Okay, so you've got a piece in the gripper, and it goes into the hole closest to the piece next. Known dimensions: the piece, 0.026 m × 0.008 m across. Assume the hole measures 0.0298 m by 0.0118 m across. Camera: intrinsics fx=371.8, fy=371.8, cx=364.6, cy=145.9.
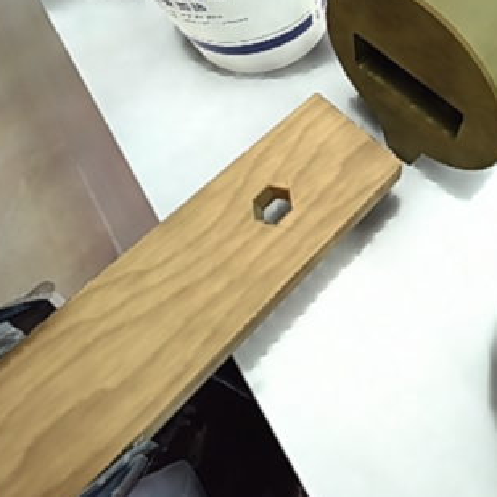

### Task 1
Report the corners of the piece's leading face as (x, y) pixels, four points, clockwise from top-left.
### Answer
(316, 90), (405, 162), (402, 177), (320, 109)

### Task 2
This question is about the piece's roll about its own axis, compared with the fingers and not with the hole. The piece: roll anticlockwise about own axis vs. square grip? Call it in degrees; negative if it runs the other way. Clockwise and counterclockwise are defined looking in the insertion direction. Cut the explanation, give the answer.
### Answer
1

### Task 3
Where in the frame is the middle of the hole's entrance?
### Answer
(403, 86)

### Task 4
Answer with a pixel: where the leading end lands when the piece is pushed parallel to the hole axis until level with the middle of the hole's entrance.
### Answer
(397, 97)

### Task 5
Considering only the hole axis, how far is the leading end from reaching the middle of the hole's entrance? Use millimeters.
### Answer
12.5 mm

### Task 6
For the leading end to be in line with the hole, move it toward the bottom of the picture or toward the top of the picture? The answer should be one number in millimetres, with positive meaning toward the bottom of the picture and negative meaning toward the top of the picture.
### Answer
-0.8

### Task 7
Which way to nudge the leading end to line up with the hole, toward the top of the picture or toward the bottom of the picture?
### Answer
up

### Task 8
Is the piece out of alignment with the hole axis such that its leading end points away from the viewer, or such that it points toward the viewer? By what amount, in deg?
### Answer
2° away

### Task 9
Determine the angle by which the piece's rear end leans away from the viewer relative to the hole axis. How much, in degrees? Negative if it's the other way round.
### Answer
-2

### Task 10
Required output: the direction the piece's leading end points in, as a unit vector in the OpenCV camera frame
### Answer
[0.69, -0.66, 0.31]

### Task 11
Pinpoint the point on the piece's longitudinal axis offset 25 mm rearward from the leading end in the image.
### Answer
(272, 214)

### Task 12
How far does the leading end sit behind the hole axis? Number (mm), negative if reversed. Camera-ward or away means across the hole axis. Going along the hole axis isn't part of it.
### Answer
6.3

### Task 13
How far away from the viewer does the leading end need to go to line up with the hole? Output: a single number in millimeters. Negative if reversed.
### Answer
-6.3

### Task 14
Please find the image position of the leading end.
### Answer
(359, 133)

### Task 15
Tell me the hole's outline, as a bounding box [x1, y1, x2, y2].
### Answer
[352, 30, 465, 142]
